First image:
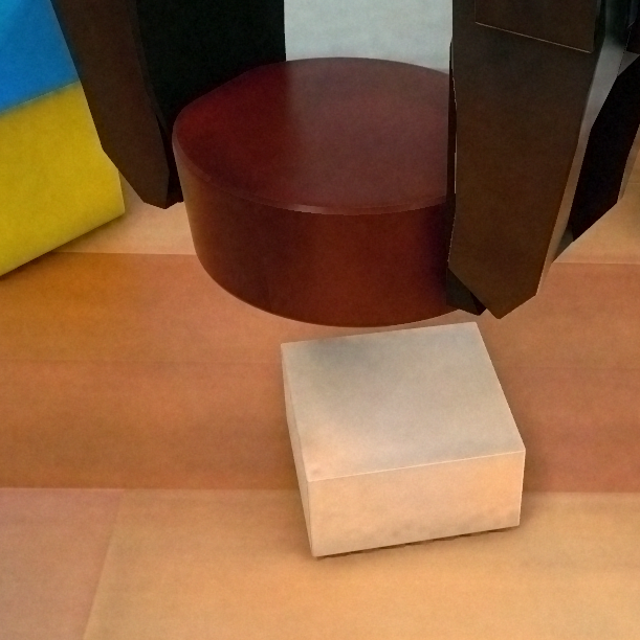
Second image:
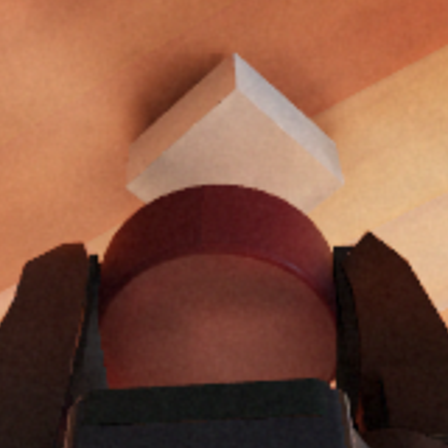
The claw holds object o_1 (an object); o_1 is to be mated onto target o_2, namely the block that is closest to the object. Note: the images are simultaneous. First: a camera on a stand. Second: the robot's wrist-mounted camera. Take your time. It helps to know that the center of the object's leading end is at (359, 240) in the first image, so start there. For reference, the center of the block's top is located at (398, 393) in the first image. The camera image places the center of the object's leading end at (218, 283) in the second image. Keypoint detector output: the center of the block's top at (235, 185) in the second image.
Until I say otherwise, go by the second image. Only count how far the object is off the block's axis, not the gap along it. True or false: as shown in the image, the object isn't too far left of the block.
False
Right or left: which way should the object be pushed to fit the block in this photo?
It should be pushed to the right.
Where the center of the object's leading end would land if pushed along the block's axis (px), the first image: (364, 395)
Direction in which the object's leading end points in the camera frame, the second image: [0.00, -0.64, 0.77]
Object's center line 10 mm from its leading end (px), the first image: (358, 168)
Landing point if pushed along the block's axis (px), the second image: (215, 198)
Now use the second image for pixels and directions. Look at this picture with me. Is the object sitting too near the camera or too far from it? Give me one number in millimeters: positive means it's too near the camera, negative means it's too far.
-2.8 mm
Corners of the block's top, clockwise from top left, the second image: (122, 187), (236, 86), (346, 184), (233, 274)
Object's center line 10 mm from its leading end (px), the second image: (218, 320)
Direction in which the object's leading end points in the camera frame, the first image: [-0.07, 0.78, 0.62]
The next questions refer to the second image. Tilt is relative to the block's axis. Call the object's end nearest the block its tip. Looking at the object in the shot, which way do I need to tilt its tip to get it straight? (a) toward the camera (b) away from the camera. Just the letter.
a
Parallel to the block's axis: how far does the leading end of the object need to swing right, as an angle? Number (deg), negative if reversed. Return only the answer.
-1
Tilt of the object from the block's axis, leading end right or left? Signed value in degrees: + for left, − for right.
-1
